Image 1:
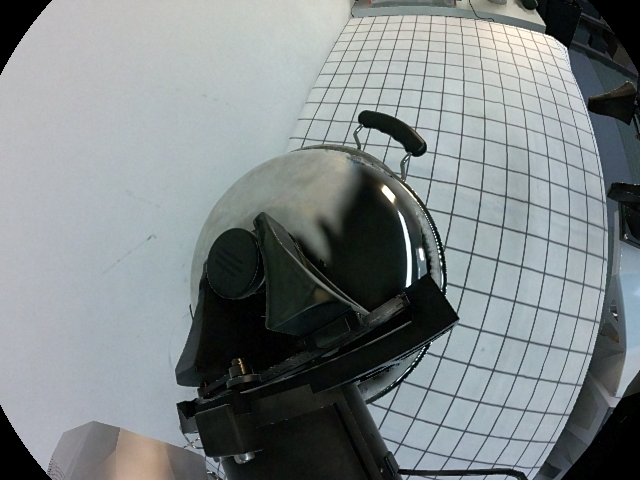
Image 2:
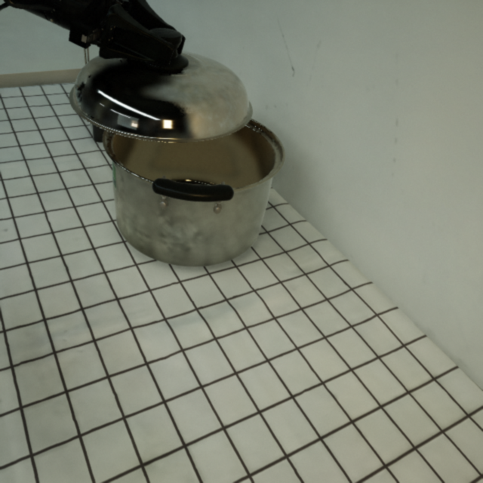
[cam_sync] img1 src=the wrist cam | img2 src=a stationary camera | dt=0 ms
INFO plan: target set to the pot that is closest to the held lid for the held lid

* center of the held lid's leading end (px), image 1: [297, 277]
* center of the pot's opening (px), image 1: [300, 241]
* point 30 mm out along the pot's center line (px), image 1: [285, 233]
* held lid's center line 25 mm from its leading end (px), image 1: [281, 273]
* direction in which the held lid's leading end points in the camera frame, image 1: [0.37, 0.24, 0.90]
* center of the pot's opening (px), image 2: [196, 140]
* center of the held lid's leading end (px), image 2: [164, 99]
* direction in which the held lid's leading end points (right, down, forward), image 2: [-0.13, 0.77, 0.63]
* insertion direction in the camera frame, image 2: [-0.14, 0.77, 0.63]
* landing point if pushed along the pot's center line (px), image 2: [163, 131]
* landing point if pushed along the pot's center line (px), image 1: [318, 282]

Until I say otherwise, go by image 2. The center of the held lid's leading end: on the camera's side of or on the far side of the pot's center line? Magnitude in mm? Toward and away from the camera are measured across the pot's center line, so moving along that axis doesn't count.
far side, 15.1 mm

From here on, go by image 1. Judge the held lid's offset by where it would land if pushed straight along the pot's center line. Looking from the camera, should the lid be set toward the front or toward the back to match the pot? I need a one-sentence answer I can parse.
It should be set toward the back.

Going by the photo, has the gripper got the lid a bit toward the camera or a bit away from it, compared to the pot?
A bit toward the camera, 34.2 mm.

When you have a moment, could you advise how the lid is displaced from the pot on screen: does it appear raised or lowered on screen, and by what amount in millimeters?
Lowered, 29.4 mm

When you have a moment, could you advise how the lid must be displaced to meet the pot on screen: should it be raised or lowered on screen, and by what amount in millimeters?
Raised, 29.4 mm
